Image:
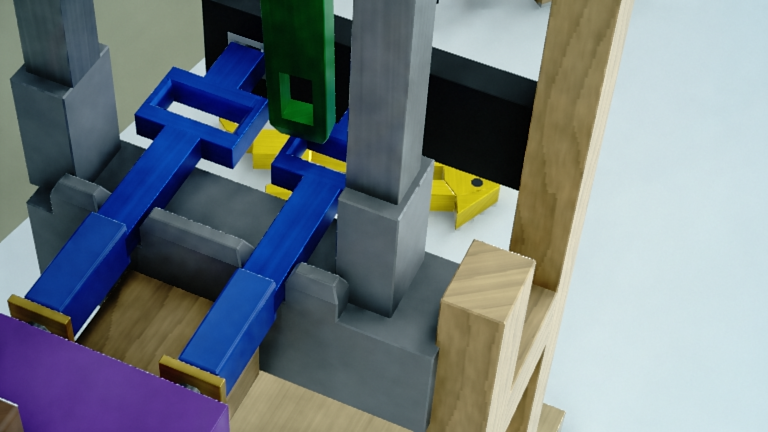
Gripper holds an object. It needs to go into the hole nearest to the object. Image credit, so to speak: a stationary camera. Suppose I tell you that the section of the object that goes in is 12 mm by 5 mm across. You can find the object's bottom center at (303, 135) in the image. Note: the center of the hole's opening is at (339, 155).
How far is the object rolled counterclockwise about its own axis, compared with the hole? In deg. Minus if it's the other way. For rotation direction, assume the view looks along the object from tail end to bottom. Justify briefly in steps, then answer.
Across its bottom, its midline runs from (278, 129) to (327, 142)
Matched to the hole, that would run from (279, 127) to (326, 143)
So it's rolled about 6° counterclockwise
Answer: 6

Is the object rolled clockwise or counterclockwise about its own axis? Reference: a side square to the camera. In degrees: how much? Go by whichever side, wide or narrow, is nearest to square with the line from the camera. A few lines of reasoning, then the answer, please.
Across its bottom, its midline runs from (278, 129) to (327, 142)
Square to the camera, that would run from (277, 136) to (329, 134)
So it's rolled about 22° clockwise
Answer: 22 degrees clockwise

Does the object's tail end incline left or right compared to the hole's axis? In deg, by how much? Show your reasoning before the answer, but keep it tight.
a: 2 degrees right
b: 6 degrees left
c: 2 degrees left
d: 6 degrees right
Bottom at (303, 135)
30 mm back along its center line: (298, 29)
If it were straight, that would be at (304, 18)
The difference has a component of 5.7 px left
At about 5.59 px/mm, that's 5.7 / 5.59 = 1.0 mm
Its tail end leans asin(1.0 / 30) = 2° that way, so its bottom points right
Answer: c

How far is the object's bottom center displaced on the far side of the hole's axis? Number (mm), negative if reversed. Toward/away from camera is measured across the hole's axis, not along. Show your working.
Bottom at (303, 135), hole at (339, 155)
Gap along the axis ≈ 1.7 mm
Pushed straight in, it lands at (302, 141)
Its miss has a component of 12.7 px away from the camera
Scale that way ≈ 3.68 px/mm
Offset = 12.7 / 3.68 = 3.5 mm
Answer: 3.5

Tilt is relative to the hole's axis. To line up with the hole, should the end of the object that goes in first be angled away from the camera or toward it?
toward

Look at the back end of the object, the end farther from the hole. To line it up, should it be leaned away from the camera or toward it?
Away

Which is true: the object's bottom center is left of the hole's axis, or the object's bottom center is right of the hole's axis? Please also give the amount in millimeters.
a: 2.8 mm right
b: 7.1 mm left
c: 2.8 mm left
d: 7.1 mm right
b

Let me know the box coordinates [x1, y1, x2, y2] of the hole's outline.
[290, 129, 388, 182]

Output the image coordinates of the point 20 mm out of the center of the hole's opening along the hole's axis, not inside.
(341, 80)

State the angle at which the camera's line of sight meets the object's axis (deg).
39

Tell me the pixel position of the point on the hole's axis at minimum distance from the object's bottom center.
(339, 149)
